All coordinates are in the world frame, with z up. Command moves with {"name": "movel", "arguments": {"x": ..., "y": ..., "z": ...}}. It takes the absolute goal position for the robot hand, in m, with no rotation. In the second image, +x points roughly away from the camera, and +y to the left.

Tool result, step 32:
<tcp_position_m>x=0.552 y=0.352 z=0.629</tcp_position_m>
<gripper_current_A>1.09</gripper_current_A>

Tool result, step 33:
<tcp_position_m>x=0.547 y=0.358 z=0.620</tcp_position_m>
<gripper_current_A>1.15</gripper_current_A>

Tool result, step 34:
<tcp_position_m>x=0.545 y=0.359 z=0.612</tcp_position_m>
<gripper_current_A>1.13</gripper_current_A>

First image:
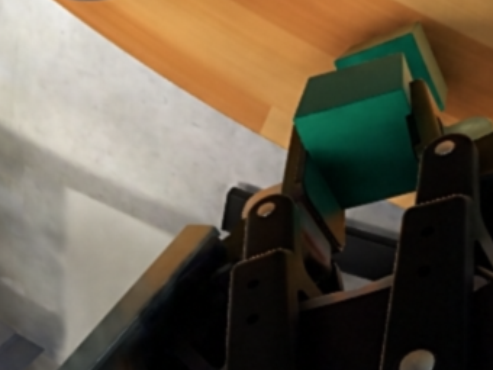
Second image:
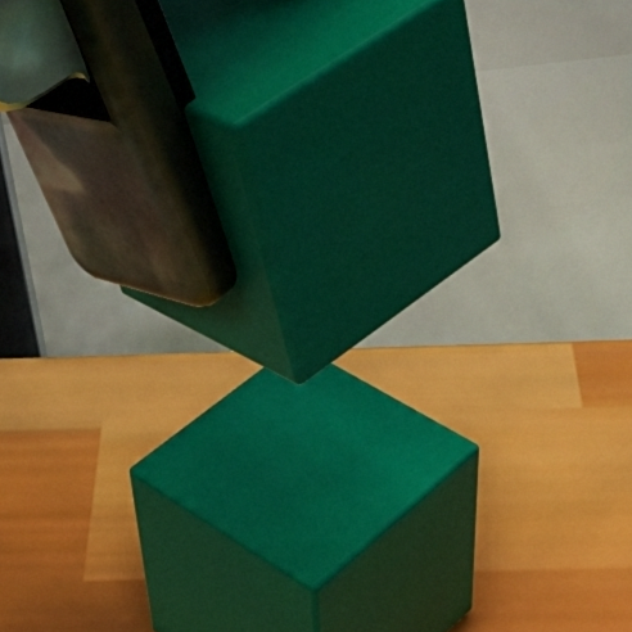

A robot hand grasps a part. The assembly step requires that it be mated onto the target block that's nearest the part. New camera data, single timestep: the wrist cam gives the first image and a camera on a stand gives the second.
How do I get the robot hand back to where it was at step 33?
{"name": "movel", "arguments": {"x": 0.547, "y": 0.358, "z": 0.620}}
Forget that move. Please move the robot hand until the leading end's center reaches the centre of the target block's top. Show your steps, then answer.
Now at x=0.545 y=0.359 z=0.612
Move by x=-0.001 y=0.002 z=-0.027
x: 0.545 - 0.001 = 0.544
y: 0.359 + 0.002 = 0.361
z: 0.612 - 0.027 = 0.585
Final answer: {"name": "movel", "arguments": {"x": 0.544, "y": 0.361, "z": 0.585}}
